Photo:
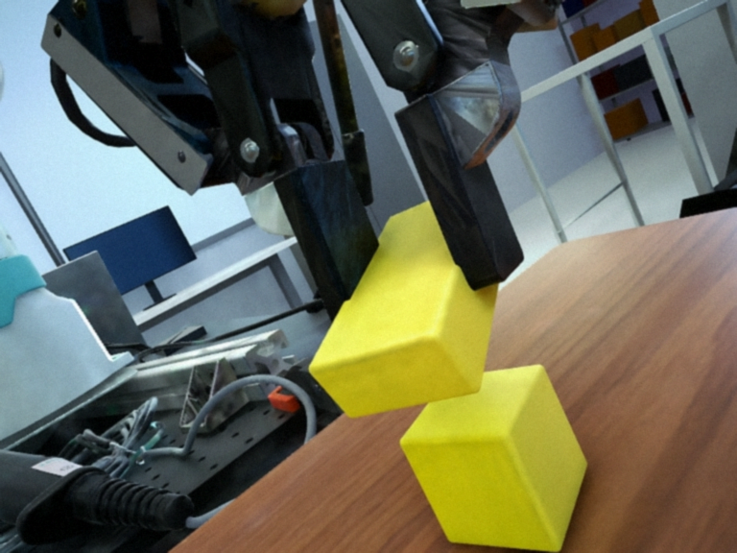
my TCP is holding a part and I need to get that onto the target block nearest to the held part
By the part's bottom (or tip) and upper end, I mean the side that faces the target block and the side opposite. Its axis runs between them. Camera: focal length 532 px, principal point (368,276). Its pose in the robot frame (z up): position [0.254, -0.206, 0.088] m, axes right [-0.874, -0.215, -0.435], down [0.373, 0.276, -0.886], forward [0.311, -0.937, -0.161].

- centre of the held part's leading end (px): (441,308)
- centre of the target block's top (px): (470,400)
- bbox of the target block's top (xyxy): [394, 360, 545, 442]
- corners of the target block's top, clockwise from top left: (446,375), (545,360), (504,436), (394,442)
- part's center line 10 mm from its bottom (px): (419,274)
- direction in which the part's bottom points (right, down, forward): [0.52, 0.77, 0.37]
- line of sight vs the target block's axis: 64°
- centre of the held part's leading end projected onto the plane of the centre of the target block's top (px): (483,398)
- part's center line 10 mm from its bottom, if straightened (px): (422,269)
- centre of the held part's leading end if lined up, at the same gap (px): (428,312)
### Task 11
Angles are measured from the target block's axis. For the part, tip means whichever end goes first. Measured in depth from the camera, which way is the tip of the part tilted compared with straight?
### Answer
Away from the camera
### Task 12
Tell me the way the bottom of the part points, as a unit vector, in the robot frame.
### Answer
[-0.05, -0.24, -0.97]
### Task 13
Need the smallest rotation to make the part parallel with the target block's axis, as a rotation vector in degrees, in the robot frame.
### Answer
[14, -3, 0]
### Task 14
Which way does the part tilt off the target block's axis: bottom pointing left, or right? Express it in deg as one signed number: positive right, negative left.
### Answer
+6
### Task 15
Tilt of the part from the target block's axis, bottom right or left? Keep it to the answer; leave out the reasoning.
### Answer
right
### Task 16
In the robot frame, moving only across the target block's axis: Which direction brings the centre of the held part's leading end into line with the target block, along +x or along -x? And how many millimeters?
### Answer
3.2 mm +x
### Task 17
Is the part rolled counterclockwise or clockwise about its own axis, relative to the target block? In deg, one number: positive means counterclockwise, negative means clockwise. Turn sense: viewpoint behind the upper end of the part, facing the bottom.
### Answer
+9
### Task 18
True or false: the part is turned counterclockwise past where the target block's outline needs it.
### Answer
True
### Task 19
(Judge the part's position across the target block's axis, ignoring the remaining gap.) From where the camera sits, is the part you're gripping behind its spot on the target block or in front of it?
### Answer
In front
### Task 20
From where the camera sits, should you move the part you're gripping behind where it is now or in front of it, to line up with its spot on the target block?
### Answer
Behind
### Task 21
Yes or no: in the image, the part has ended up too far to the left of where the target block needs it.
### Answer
No
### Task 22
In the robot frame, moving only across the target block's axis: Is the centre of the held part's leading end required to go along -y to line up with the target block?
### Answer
yes
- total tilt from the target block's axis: 14°
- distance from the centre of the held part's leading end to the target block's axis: 3.3 mm
